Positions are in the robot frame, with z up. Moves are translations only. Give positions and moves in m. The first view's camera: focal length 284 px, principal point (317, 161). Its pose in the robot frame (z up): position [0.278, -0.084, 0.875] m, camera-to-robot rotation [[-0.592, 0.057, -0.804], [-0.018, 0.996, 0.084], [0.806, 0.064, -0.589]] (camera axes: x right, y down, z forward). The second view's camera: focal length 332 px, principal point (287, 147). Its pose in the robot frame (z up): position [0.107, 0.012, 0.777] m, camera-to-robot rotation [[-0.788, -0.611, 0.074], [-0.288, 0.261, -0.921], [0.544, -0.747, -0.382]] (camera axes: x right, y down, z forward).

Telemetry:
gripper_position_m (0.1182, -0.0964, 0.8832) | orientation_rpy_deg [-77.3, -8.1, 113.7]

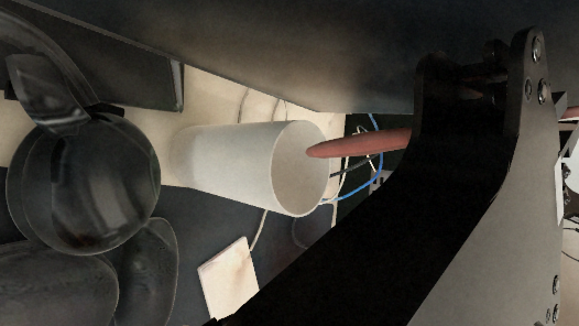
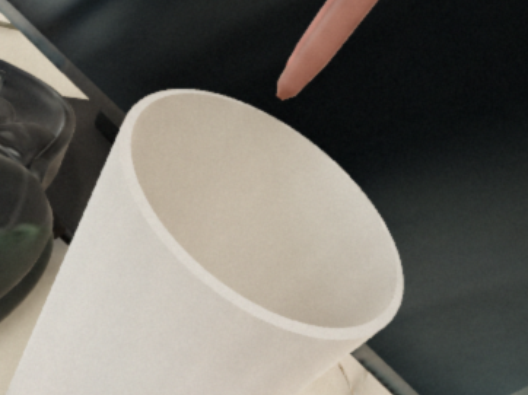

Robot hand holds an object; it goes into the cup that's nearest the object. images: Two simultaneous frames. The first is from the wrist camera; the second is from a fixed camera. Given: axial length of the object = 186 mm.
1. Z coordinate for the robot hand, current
0.8832

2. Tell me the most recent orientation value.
[-77.3, -8.1, 113.7]
